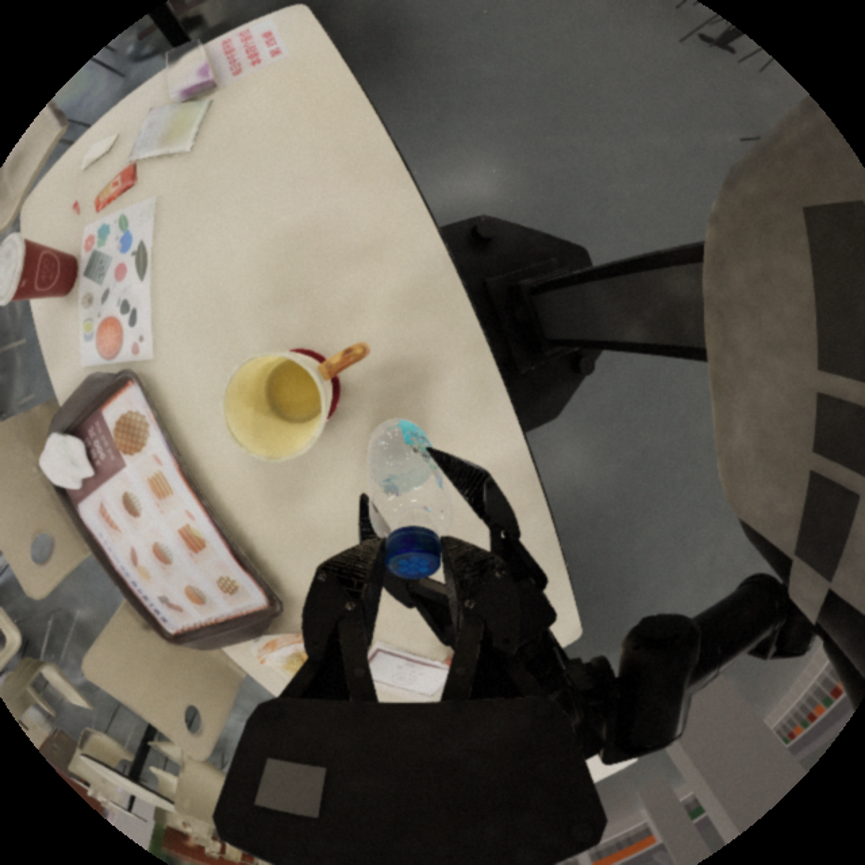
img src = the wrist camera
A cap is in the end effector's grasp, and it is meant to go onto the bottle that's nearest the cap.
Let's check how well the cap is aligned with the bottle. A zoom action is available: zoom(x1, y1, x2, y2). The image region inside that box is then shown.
zoom(350, 450, 490, 590)
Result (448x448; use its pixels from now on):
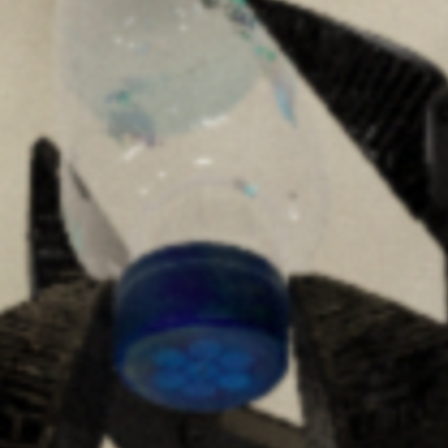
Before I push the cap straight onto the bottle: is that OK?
Not yet. Swing the cap's tail end 9 deg right and 19 deg to the near side, pivoting on its leading end. Move the cap 3.4 mm right and 3.8 mm to the far side. Then push it straight on.
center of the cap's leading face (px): [202, 294]
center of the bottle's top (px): [218, 285]
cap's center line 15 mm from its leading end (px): [202, 362]
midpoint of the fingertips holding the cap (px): [202, 293]
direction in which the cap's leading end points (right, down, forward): [-0.04, -0.57, 0.82]
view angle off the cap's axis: 53 deg
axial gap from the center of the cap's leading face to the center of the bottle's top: 7.8 mm
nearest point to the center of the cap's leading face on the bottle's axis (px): [223, 307]
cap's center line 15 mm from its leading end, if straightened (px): [211, 341]
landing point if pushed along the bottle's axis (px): [197, 272]
